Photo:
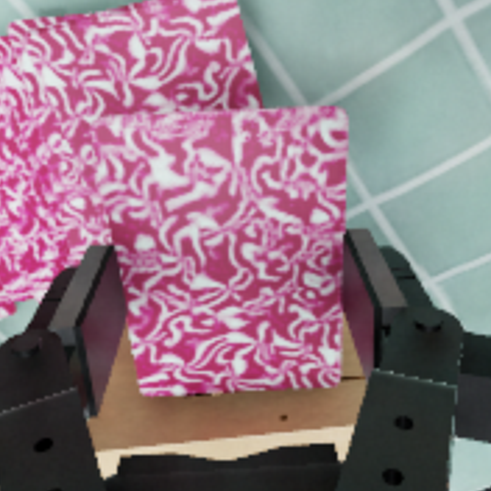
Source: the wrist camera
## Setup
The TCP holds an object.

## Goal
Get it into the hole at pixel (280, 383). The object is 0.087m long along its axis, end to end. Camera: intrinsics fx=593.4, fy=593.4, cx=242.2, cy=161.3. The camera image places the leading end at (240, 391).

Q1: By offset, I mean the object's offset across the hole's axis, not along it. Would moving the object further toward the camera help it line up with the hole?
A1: No
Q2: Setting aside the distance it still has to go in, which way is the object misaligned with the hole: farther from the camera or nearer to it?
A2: Nearer
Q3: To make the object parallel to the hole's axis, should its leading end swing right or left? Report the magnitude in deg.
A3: right, 4.1°
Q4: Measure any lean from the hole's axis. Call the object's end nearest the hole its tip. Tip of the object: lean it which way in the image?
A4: Right
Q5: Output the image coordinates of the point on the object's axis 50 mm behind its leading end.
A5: (228, 248)
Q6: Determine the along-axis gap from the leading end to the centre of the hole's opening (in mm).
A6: 3.0 mm
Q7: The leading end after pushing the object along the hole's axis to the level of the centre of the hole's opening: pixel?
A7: (242, 398)
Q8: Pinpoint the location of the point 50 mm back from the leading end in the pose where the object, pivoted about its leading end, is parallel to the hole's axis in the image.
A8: (214, 251)
